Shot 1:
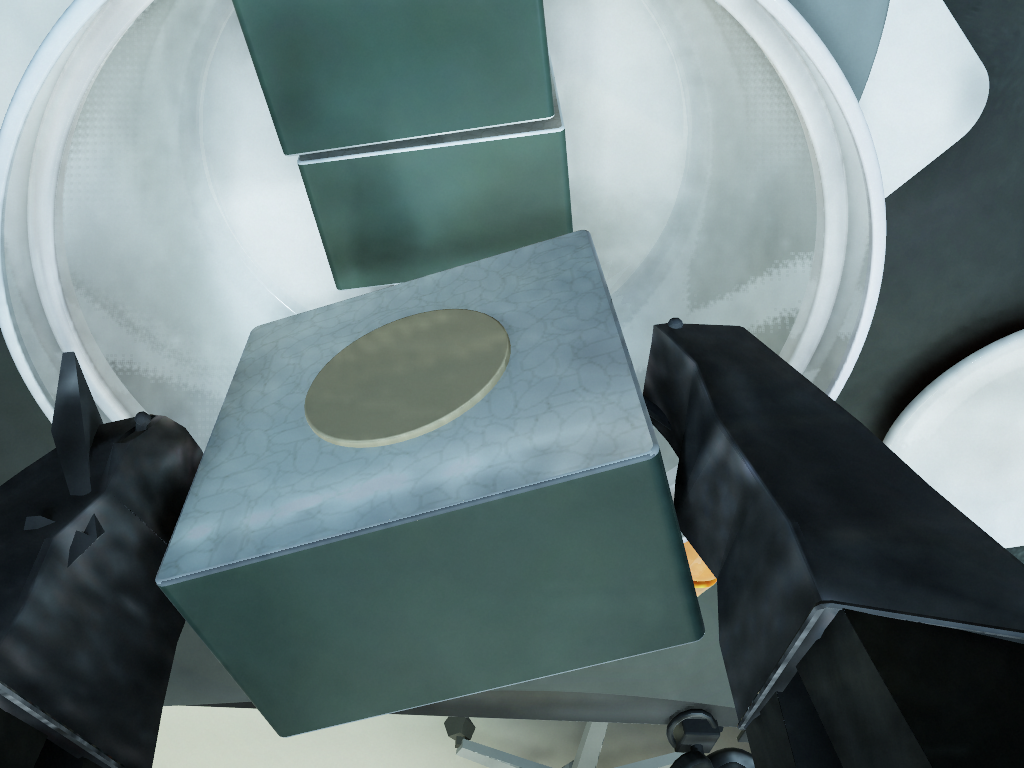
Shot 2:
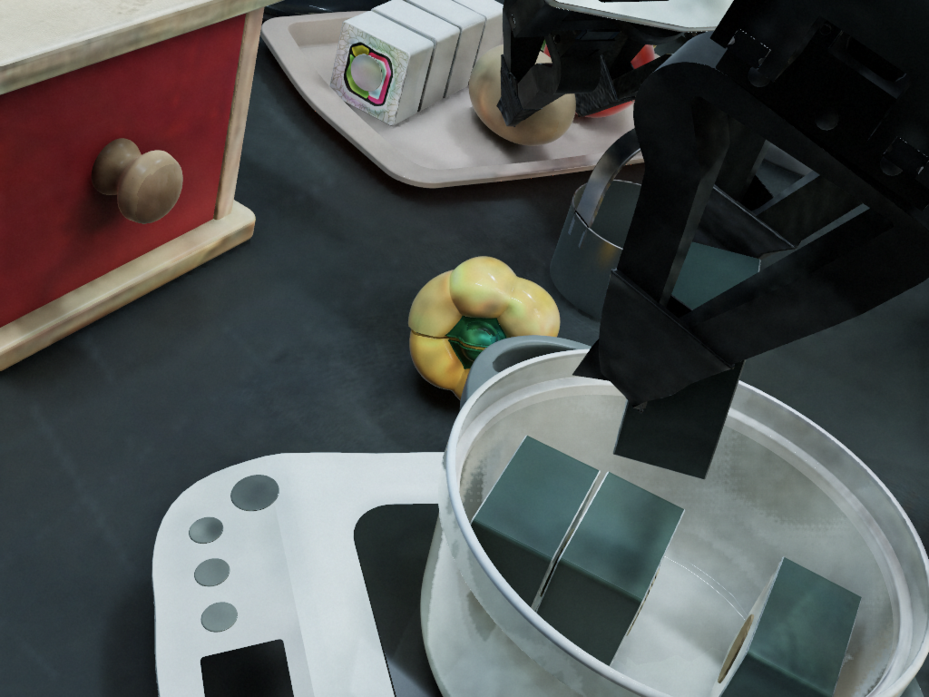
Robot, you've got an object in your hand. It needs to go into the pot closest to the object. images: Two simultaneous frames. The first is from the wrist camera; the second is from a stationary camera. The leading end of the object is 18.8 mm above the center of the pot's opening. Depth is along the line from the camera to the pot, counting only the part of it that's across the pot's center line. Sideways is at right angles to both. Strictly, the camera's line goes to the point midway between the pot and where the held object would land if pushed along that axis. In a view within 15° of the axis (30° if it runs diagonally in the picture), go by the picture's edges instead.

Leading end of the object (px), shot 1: (447, 356)
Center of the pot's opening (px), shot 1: (452, 348)
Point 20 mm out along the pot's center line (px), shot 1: (451, 452)
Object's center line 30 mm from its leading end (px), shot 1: (445, 557)
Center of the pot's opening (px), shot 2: (692, 511)
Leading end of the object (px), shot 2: (667, 420)
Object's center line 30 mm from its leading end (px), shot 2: (702, 308)
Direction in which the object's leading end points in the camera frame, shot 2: [-0.16, 0.82, 0.55]
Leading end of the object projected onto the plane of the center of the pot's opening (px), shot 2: (640, 480)
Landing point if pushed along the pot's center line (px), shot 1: (449, 263)
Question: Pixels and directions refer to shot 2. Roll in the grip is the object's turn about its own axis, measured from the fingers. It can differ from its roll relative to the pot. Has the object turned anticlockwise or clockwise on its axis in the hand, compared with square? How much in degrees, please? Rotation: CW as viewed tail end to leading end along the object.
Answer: Anticlockwise, 13 degrees
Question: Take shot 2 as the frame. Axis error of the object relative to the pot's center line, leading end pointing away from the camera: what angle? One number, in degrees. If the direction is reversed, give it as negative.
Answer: -1
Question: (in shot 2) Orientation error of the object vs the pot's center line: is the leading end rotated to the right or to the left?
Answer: Right
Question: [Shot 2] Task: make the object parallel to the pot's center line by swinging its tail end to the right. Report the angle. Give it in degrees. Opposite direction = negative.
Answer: 6
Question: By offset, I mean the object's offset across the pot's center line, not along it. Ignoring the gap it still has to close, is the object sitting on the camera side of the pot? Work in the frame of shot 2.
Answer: No
